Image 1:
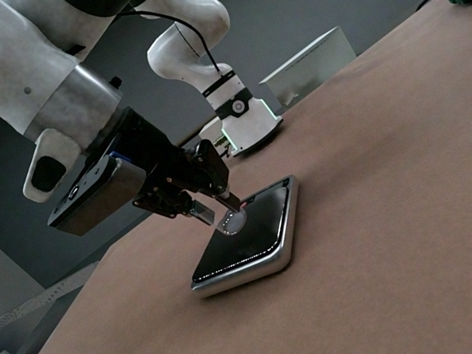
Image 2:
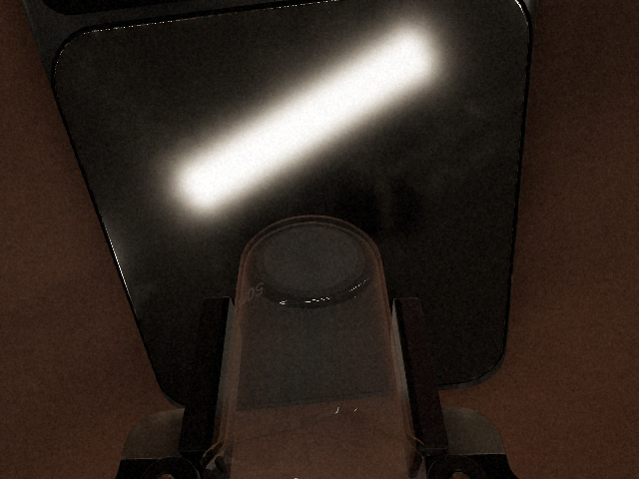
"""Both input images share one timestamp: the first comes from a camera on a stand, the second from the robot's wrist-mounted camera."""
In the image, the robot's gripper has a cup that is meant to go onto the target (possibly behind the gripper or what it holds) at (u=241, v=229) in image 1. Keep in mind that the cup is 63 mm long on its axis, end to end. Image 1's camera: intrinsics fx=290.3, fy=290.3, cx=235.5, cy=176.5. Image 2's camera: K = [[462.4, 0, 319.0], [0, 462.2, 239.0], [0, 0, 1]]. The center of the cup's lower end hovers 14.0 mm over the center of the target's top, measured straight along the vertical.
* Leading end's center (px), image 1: (235, 222)
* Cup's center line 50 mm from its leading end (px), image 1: (210, 203)
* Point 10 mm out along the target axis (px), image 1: (237, 224)
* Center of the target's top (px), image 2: (313, 241)
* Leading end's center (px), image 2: (310, 260)
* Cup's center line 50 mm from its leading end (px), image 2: (315, 416)
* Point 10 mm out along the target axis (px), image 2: (313, 255)
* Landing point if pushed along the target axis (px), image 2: (310, 240)
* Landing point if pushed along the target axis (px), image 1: (241, 229)
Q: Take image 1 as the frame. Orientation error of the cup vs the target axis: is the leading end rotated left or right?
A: Right
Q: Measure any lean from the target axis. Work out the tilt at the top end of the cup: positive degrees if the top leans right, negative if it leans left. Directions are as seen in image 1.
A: -11.4°
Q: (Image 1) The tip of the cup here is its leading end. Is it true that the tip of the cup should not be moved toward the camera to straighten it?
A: No
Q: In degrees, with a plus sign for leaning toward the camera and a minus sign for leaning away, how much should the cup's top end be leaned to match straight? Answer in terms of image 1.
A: -14.7°
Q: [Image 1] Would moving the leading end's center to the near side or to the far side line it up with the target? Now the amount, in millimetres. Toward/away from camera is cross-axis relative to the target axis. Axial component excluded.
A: Near side, 0.9 mm
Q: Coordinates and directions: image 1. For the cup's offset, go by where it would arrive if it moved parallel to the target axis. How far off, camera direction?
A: 0.9 mm too far from the camera.
